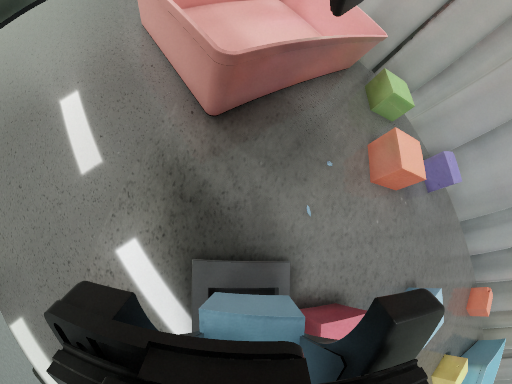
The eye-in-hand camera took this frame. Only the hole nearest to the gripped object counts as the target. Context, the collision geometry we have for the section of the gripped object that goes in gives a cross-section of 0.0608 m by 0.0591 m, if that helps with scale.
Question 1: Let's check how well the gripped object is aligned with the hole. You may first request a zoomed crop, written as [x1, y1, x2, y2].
[170, 250, 290, 370]
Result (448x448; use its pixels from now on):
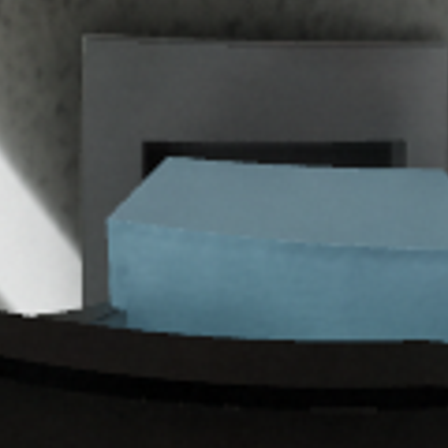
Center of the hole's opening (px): (277, 266)
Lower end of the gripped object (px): (301, 288)
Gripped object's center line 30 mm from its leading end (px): (299, 337)
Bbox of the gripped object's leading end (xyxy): [164, 156, 444, 401]
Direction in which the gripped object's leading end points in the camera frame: [-0.01, 0.27, 0.96]
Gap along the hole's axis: 19.3 mm
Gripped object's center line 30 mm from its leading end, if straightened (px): (344, 335)
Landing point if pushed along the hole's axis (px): (279, 264)
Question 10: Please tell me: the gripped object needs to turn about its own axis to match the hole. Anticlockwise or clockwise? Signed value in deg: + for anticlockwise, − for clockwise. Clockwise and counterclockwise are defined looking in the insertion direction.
1
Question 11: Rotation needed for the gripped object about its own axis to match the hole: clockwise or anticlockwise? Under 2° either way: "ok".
ok
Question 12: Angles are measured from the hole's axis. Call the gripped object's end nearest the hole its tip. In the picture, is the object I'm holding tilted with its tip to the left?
No
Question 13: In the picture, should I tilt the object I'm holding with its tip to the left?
Yes
